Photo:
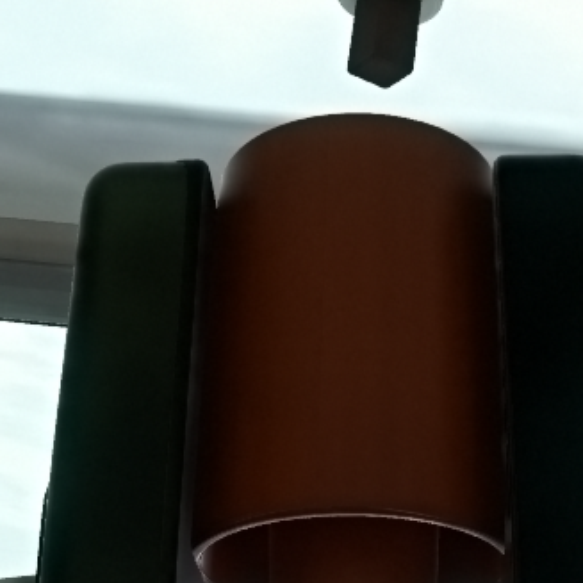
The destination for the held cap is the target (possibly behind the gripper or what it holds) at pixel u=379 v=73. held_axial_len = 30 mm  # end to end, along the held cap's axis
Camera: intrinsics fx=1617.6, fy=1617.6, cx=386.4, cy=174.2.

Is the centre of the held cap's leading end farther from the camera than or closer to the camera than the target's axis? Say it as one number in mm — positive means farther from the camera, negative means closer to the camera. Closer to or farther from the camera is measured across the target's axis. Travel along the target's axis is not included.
-2
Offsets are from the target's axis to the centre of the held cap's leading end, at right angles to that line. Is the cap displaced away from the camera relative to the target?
No
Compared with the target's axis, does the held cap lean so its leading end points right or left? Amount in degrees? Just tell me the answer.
Left, 6°
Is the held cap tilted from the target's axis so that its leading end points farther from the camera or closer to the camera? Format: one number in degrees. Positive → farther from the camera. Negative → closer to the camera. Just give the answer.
5
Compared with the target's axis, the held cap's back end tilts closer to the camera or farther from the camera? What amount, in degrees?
Closer, 5°
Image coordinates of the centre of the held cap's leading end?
[359, 188]
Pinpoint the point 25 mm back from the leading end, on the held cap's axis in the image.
[353, 558]
